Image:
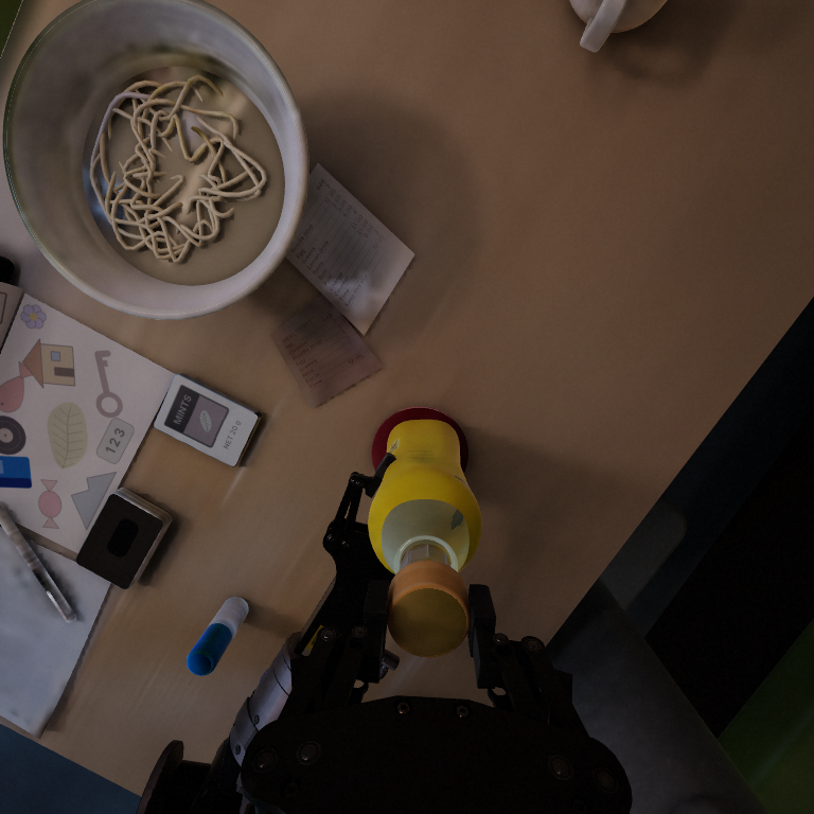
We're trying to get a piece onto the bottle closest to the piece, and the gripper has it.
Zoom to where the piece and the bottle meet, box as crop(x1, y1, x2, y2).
crop(340, 440, 540, 640)
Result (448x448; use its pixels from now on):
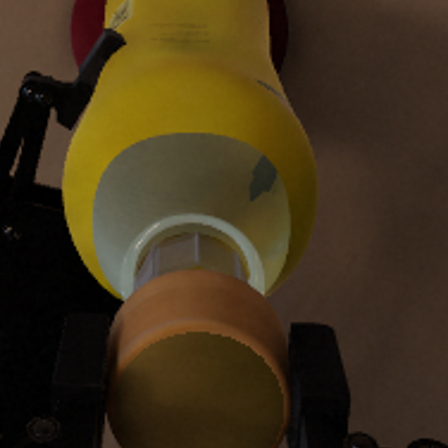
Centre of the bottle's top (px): [193, 316]
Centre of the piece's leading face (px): [196, 348]
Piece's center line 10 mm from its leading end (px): [197, 384]
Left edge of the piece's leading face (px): [107, 350]
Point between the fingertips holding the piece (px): [197, 372]
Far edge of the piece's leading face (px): [199, 427]
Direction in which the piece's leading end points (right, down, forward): [0.03, -0.19, 0.98]
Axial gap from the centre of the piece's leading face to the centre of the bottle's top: 31 mm
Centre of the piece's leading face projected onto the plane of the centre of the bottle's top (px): [193, 260]
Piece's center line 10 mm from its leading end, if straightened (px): [198, 383]
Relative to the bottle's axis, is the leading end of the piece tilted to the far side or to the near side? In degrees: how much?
1° to the near side
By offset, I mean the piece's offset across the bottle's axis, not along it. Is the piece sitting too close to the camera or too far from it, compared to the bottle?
Too close
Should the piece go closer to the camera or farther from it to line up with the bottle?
Farther
